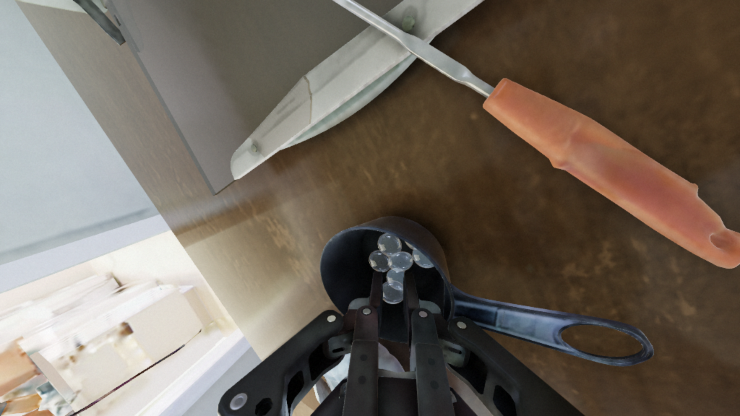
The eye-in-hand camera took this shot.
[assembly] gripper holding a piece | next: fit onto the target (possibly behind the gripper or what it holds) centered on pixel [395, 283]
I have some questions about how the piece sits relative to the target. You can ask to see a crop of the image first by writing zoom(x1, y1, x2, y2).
zoom(340, 230, 440, 330)
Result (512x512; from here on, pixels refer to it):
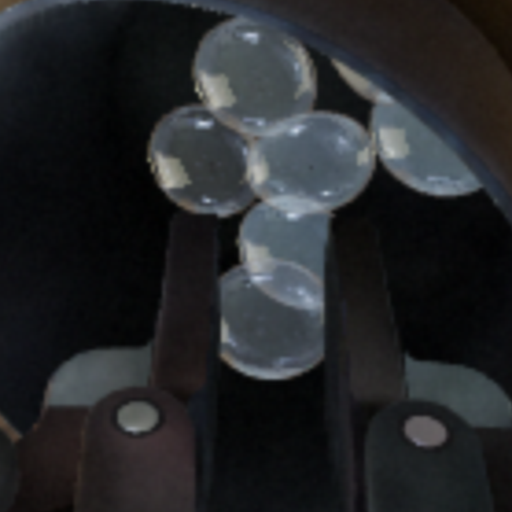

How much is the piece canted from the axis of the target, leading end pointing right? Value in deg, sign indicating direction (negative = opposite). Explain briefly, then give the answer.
Leading end at [270, 303]
10 mm back along its center line: [271, 350]
If it were straight, that would be at [246, 349]
The difference has a component of 22.7 px right
At about 7.36 px/mm, that's 22.7 / 7.36 = 3.1 mm
Its tail end leans asin(3.1 / 10) = 18° that way, so its leading end points left
=> -18

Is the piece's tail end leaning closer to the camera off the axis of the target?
Yes
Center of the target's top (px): [285, 274]
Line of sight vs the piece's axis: 38 deg
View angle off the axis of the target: 44 deg
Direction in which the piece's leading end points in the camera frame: [0.08, -0.33, 0.94]
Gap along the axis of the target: 6.8 mm
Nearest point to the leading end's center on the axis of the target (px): [270, 303]
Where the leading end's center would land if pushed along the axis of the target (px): [285, 274]
